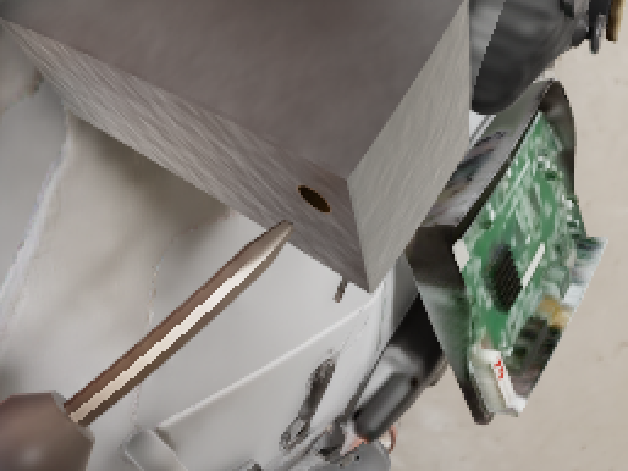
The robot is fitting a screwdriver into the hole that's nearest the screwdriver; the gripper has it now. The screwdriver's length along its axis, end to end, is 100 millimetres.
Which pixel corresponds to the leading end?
(291, 222)

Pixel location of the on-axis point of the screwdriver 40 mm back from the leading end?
(50, 434)

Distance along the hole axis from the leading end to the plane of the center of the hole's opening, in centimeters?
0.14 cm

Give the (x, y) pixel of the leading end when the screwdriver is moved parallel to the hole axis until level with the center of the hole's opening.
(298, 213)

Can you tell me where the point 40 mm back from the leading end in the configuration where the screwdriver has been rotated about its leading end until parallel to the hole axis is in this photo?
(79, 466)

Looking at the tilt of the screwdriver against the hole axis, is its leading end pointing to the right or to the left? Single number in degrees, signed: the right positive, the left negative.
8

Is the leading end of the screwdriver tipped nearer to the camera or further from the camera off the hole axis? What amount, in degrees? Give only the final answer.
nearer, 1°

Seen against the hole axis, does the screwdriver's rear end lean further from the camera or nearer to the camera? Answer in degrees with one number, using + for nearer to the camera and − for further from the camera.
-1

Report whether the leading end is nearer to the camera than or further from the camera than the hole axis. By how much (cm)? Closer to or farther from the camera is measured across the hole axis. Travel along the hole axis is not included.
further, 0.81 cm

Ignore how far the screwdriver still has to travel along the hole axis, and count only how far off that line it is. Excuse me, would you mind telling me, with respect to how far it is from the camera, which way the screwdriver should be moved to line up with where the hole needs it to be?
Nearer the camera

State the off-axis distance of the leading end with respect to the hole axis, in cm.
0.81 cm
